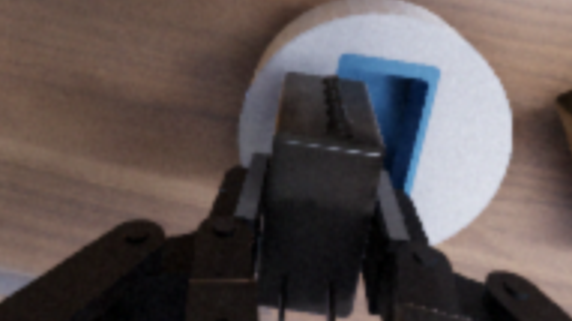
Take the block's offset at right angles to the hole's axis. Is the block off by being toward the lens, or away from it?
Toward the lens, 4.8 mm.
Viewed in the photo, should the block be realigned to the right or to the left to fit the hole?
Right
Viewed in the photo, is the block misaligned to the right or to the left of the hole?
Left
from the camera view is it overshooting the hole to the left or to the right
to the left
